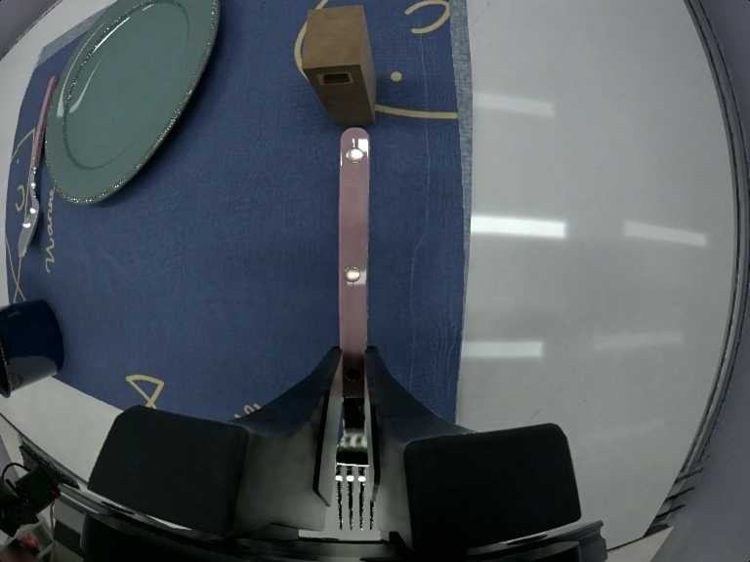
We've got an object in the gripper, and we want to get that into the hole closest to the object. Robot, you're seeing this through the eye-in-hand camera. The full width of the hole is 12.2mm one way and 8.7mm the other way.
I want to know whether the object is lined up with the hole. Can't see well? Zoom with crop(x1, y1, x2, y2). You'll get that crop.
crop(250, 10, 460, 220)
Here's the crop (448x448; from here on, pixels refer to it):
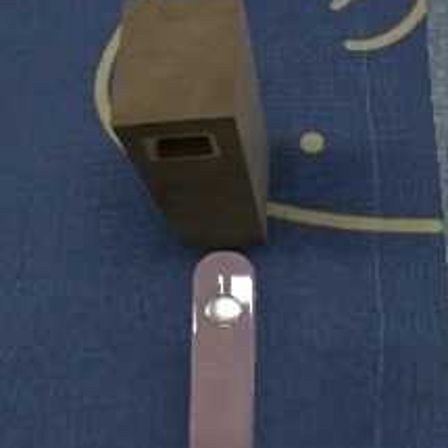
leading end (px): (225, 255)
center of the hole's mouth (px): (181, 147)
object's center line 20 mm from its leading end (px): (223, 358)
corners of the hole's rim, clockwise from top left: (146, 139), (208, 135), (214, 155), (156, 159)
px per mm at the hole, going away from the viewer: 2.3
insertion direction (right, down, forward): [0.02, -0.99, -0.11]
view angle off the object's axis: 77 degrees
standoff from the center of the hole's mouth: 25.3 mm
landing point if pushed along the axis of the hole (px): (229, 141)

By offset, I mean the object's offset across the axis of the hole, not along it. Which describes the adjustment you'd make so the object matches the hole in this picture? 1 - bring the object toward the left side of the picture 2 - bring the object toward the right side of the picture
1

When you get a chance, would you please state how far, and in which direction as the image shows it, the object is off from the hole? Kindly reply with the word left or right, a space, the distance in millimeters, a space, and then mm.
right 9.5 mm

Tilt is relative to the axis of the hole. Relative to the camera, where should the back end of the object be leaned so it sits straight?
Toward the camera

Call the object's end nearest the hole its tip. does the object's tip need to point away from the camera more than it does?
yes

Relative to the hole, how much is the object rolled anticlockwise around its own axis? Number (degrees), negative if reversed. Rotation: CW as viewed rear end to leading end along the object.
-5

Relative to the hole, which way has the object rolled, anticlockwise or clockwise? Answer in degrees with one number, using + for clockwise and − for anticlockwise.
5

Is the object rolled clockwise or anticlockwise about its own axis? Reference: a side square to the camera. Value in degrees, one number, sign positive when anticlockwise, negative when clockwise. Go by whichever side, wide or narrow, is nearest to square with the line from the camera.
3

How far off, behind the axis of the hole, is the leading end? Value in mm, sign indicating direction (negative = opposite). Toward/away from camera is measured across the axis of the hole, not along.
-3.3
